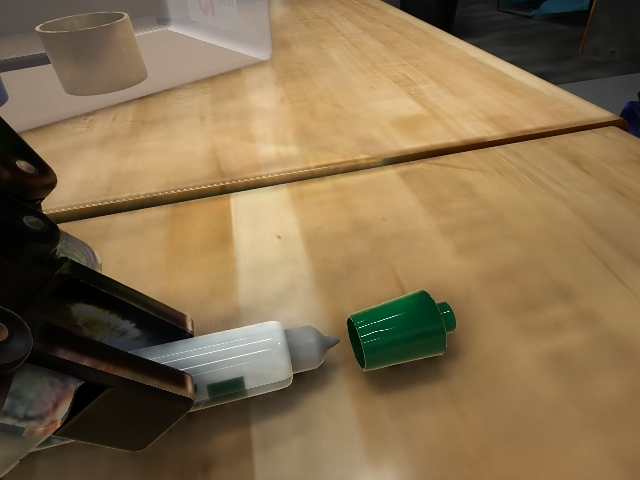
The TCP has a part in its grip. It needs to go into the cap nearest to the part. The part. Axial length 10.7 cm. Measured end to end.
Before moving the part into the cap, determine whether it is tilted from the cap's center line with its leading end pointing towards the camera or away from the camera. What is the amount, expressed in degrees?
away, 4°

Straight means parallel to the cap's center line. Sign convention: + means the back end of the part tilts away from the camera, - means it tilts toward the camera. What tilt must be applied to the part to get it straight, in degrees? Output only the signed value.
+4

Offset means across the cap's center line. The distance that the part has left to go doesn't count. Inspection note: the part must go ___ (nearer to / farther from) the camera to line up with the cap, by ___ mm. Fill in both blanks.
Nearer to, 4.4 mm

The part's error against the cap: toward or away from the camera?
Away

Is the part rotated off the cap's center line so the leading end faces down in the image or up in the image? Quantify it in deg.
down, 3°

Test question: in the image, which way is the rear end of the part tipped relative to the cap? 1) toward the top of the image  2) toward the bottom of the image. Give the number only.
1
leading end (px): (339, 339)
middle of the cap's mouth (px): (355, 342)
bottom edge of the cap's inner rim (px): (363, 368)
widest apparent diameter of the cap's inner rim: 53 px
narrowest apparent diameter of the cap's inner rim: 10 px
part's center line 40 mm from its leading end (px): (189, 374)
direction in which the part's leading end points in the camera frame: [0.96, -0.16, 0.23]
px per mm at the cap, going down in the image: 3.9
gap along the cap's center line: 3.3 mm
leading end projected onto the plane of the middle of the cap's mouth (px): (350, 336)
